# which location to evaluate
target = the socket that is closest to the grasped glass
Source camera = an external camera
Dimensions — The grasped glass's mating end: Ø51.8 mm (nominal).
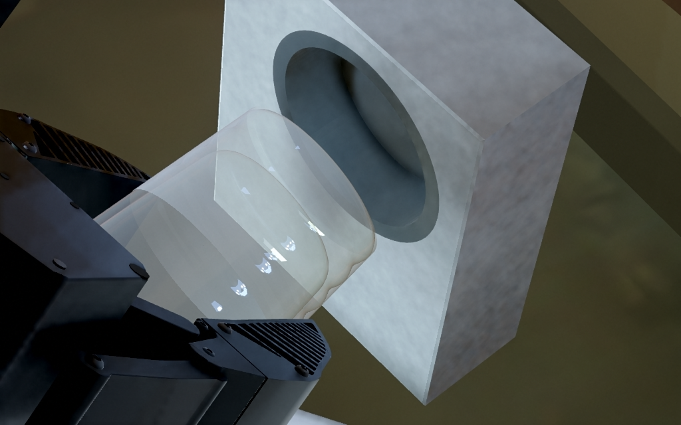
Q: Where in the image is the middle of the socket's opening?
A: (353, 138)
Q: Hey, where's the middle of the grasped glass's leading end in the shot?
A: (314, 179)
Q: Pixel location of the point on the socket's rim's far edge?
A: (316, 164)
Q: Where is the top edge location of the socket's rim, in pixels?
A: (295, 52)
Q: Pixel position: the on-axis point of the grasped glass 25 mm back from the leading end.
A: (243, 239)
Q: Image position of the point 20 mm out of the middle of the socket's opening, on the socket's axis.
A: (296, 176)
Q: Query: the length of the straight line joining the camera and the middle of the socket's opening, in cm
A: 56.3 cm
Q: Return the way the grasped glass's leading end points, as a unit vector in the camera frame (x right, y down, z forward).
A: [0.72, -0.62, 0.31]
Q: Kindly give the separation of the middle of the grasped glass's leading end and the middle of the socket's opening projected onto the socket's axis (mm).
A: 14.7 mm
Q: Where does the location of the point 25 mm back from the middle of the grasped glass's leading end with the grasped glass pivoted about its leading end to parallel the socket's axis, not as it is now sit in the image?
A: (241, 228)
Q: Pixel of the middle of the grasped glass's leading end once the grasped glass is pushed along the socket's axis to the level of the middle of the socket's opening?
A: (355, 150)
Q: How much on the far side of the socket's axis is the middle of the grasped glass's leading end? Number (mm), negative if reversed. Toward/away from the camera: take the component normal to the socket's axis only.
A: +3.2
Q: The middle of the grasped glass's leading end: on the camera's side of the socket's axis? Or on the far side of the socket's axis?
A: Far side
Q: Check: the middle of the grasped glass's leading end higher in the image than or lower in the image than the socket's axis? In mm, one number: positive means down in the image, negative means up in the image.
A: +3.0
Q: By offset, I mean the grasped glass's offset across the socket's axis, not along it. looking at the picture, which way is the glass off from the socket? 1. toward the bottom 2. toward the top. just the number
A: 1
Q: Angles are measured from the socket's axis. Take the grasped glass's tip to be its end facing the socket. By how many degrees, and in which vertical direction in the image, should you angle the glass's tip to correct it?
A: 6° down
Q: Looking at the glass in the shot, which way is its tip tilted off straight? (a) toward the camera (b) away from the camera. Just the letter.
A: a
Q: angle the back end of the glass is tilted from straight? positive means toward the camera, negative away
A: -8°
